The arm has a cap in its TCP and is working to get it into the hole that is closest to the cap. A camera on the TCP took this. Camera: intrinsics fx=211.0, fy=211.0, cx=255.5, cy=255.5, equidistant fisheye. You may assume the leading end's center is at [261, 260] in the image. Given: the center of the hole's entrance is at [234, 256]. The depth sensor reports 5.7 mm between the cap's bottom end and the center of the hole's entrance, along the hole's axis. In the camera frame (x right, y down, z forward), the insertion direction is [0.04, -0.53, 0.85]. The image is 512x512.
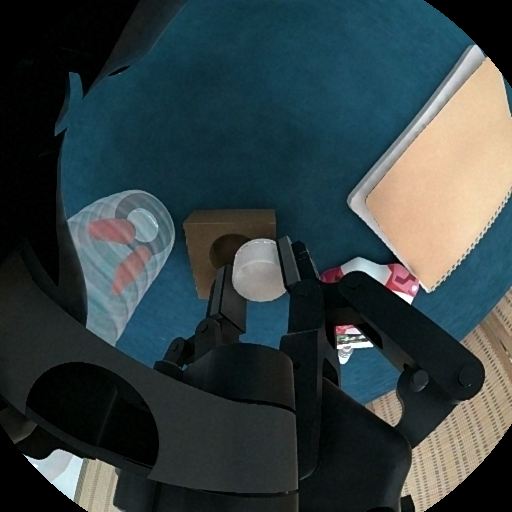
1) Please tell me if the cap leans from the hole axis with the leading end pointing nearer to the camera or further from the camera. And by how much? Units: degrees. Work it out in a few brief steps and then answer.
Leading end at [261, 260]
20 mm back along its center line: [262, 283]
If it were straight, that would be at [260, 281]
The difference has a component of 2.4 px further from the camera
At about 1.45 px/mm, that's 2.4 / 1.45 = 1.7 mm
Its tail end leans asin(1.7 / 20) = 5° that way, so its leading end points nearer to the camera
=> 5 degrees nearer
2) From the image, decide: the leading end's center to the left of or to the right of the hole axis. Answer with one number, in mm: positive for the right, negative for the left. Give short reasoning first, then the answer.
Leading end at [261, 260], hole at [234, 256]
Gap along the axis ≈ 5.7 mm
Pushed straight in, it lands at [261, 255]
Its miss has a component of 26.3 px to the right
Scale that way ≈ 1.57 px/mm
Offset = 26.3 / 1.57 = 16.8 mm
=> 16.8
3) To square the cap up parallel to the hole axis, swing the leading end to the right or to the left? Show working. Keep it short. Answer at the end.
Leading end at [261, 260]
20 mm back along its center line: [262, 283]
If it were straight, that would be at [260, 281]
The difference has a component of 2.4 px to the right
At about 1.85 px/mm, that's 2.4 / 1.85 = 1.3 mm
Its tail end leans asin(1.3 / 20) = 4° that way, so its leading end points to the left
=> Right
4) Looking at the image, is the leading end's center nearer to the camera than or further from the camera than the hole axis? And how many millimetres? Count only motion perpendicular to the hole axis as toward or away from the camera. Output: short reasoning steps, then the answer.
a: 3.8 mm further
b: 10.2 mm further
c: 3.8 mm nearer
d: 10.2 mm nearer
Leading end at [261, 260], hole at [234, 256]
Gap along the axis ≈ 5.7 mm
Pushed straight in, it lands at [261, 255]
Its miss has a component of 5.0 px nearer to the camera
Scale that way ≈ 1.32 px/mm
Offset = 5.0 / 1.32 = 3.8 mm
=> c
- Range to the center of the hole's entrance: 13.6 cm
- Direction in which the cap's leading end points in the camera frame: [-0.01, -0.60, 0.80]
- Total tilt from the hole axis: 6 degrees
